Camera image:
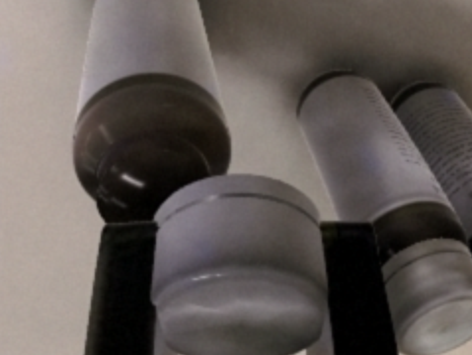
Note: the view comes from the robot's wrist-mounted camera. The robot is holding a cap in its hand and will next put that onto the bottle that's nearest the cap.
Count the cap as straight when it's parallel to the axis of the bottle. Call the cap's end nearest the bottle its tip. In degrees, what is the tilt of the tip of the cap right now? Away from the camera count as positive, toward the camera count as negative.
-3°

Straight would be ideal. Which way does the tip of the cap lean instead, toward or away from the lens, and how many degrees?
Toward the lens, 3°

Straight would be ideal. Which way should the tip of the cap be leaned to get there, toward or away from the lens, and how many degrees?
Away from the lens, 3°

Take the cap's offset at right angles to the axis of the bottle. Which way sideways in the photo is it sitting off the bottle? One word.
right

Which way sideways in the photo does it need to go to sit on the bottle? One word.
left

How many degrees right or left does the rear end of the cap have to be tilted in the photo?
7° right.
